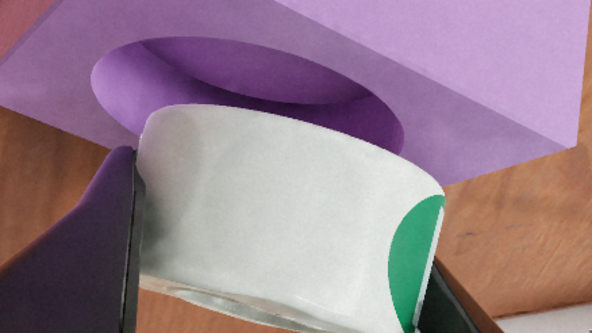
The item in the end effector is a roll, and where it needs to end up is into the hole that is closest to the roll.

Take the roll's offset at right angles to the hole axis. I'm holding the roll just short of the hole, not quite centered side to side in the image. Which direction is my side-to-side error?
Rightward.
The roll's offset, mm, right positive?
9.9 mm
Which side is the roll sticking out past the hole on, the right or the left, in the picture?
right
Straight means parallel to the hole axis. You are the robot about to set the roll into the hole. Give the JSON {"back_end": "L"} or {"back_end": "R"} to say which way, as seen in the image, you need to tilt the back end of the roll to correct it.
{"back_end": "R"}
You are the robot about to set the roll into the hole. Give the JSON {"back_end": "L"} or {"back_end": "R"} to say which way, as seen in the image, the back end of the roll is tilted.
{"back_end": "L"}
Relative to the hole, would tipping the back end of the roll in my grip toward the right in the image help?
Yes
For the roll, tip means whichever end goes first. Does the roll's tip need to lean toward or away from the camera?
It needs to lean away from the camera.
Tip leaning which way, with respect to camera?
Toward the camera.
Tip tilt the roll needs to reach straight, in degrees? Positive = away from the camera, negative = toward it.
+9°
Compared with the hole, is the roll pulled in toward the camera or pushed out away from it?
Pushed out
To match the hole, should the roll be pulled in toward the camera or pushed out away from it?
Pulled in
